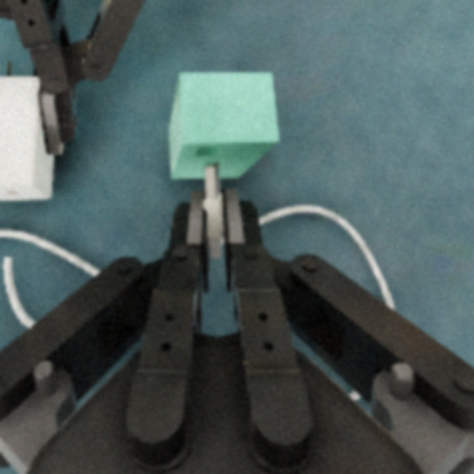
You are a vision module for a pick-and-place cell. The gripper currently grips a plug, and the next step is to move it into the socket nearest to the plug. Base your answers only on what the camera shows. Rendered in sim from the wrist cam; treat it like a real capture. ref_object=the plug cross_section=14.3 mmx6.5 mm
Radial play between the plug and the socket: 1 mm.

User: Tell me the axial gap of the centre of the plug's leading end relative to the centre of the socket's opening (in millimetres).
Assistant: 6.2 mm
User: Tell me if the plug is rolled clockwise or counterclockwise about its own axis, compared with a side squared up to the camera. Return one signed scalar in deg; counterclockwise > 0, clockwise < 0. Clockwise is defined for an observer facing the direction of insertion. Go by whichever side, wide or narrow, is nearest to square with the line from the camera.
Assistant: +8
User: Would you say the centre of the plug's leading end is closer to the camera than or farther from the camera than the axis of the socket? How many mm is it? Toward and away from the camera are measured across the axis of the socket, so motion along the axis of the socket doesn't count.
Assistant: Hard to tell from this view: somewhere between 16.0 mm closer and 0.0 mm. A closer look or another angle would help.
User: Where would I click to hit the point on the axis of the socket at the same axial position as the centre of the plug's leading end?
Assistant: (207, 166)
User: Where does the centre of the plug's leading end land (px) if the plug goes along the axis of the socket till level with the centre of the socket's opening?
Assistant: (211, 150)
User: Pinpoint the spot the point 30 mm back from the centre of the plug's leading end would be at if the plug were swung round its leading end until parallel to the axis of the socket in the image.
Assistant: (216, 243)
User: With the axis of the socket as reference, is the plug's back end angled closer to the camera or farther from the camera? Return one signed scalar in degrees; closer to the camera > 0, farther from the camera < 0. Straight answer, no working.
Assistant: -20
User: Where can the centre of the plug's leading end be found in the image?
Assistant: (211, 165)
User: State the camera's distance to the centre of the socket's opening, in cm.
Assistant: 18.8 cm
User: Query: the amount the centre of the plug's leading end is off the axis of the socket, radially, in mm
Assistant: 2.8 mm
